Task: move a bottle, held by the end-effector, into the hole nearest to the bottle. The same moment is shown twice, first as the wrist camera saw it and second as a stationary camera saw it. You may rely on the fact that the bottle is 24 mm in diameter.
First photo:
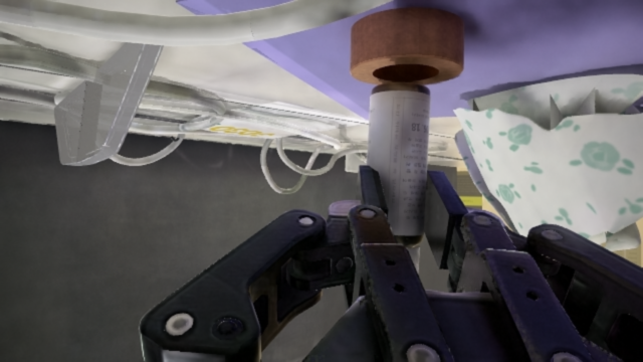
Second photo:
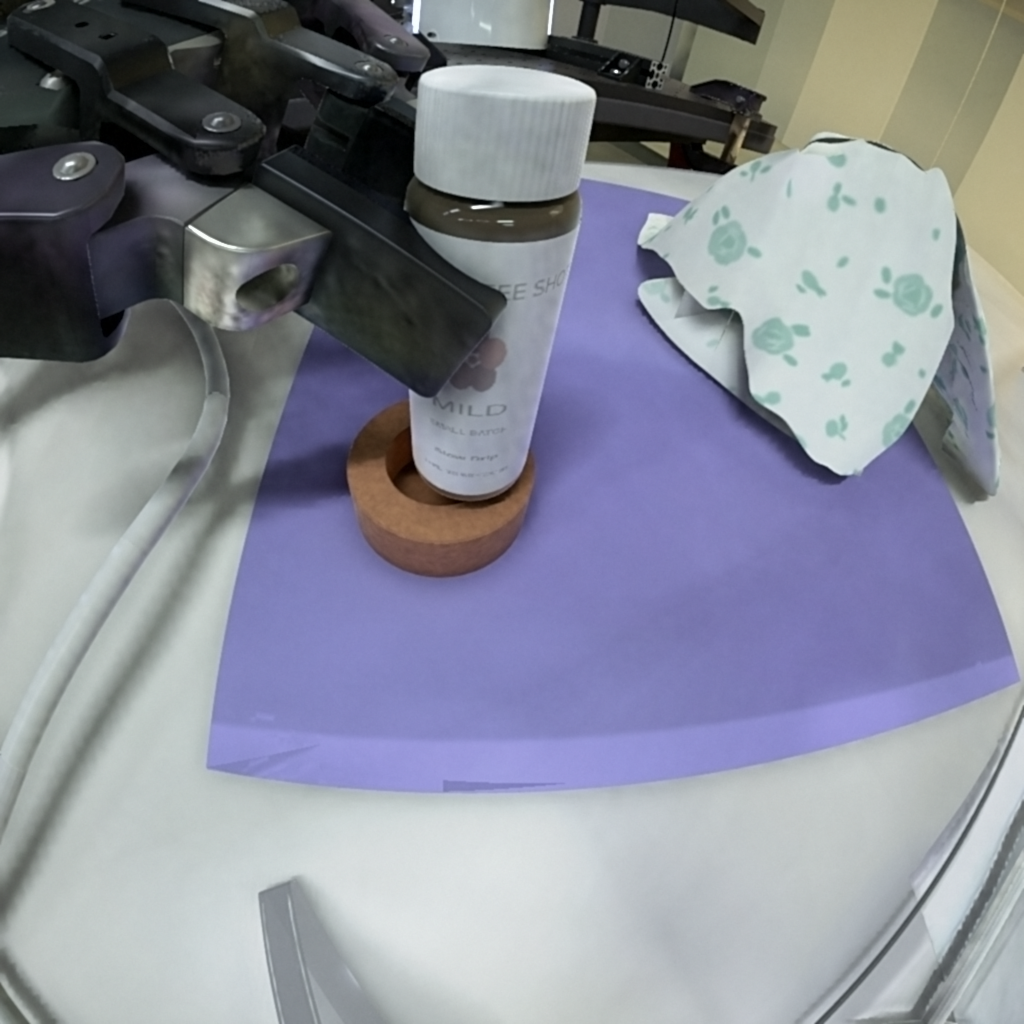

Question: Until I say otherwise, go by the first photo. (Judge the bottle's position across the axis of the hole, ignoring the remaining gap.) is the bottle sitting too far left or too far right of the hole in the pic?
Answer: too far left
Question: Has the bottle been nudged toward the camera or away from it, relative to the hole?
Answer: Away from it
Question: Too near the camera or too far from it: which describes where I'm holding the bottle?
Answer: Too far from it.
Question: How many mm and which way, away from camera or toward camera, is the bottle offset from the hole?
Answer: 6 mm away from the camera.
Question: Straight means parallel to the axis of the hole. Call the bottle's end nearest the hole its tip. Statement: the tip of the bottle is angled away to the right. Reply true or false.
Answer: true
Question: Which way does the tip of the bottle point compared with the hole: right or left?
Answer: Right
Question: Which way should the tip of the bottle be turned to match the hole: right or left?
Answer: Left
